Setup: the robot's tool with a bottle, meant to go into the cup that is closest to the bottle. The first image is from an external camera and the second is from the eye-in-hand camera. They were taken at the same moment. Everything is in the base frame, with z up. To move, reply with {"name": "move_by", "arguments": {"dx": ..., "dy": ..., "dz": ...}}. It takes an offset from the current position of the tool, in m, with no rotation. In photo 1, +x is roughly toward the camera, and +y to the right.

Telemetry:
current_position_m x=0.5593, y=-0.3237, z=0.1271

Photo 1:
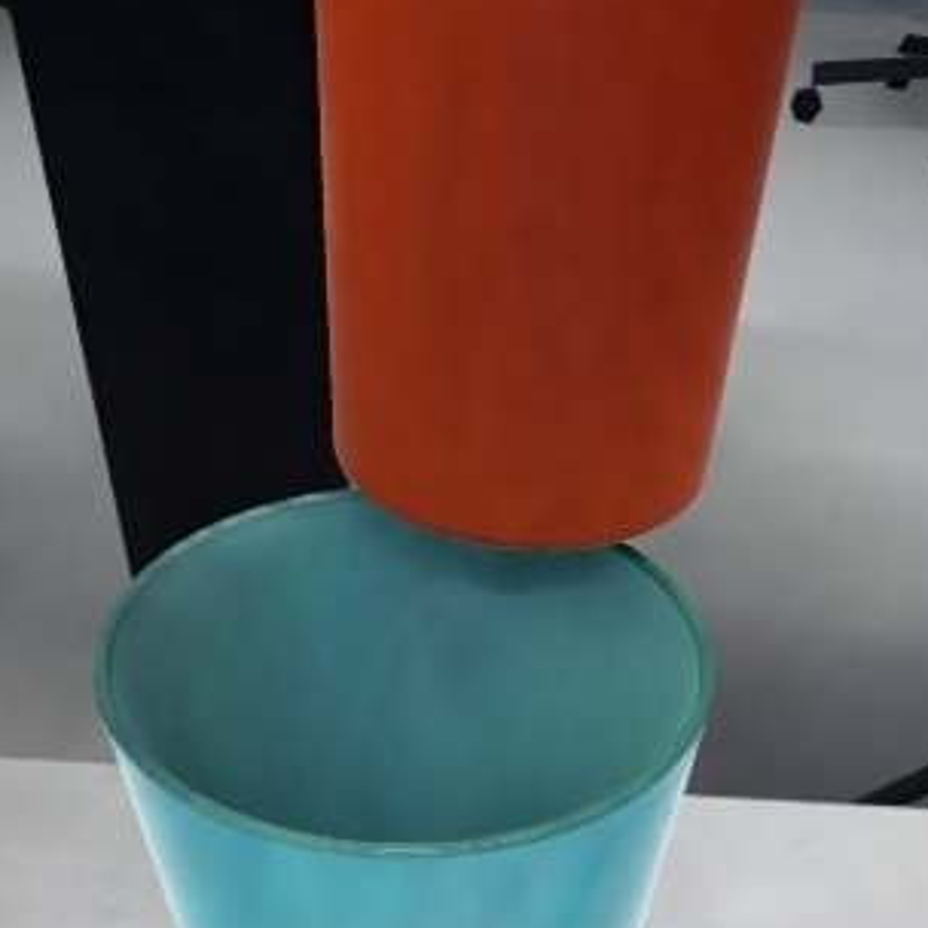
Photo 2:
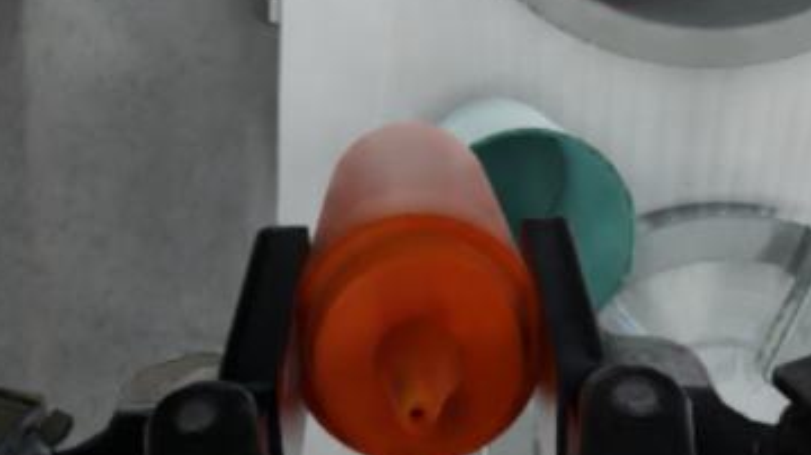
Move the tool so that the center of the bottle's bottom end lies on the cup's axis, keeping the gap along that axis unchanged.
{"name": "move_by", "arguments": {"dx": 0.0245, "dy": -0.0110, "dz": 0.0000}}

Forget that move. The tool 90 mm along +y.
{"name": "move_by", "arguments": {"dx": 0.0000, "dy": 0.0900, "dz": 0.0000}}
